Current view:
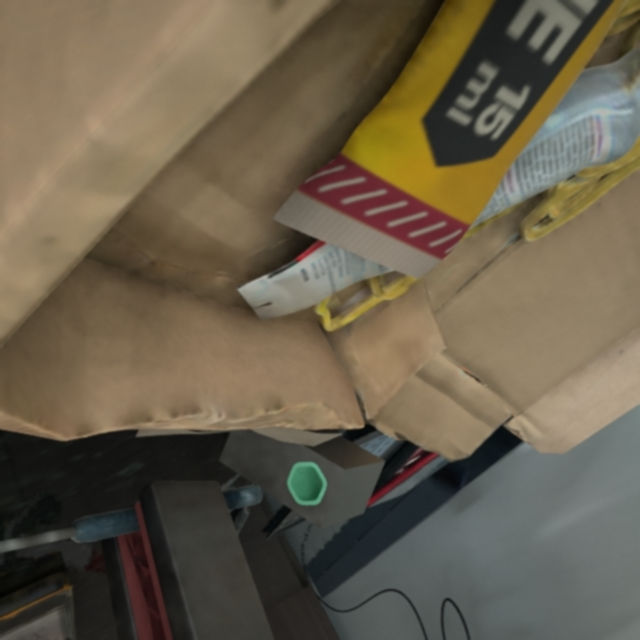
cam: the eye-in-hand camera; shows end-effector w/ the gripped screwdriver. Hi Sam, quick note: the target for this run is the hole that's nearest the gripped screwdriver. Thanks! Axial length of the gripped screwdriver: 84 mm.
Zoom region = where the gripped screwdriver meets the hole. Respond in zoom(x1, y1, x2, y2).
zoom(180, 370, 350, 540)
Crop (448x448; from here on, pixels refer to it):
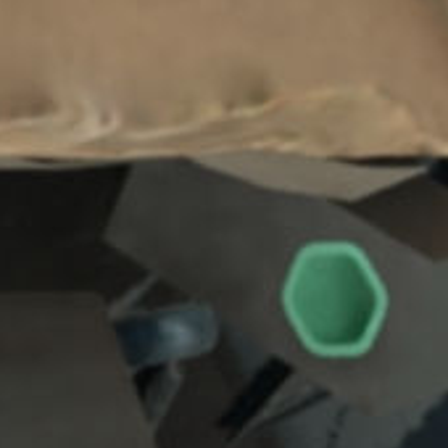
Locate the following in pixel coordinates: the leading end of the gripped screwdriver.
[207, 326]
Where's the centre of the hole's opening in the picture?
[333, 299]
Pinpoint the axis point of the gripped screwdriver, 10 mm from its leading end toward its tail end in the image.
[135, 340]
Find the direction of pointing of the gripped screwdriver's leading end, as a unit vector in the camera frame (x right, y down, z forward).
[0.58, 0.10, 0.81]
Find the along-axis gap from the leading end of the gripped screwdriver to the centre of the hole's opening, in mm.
26.0 mm
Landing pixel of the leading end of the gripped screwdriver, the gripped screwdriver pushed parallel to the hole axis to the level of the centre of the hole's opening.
[339, 296]
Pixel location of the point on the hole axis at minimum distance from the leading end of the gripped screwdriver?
[200, 328]
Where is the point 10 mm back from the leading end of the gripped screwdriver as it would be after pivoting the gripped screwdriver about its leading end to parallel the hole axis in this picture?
[144, 339]
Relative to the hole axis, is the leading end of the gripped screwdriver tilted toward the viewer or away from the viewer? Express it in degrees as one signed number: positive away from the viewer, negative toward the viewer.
-6
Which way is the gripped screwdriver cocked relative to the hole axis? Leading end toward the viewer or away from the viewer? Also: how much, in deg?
Toward, 6 degrees
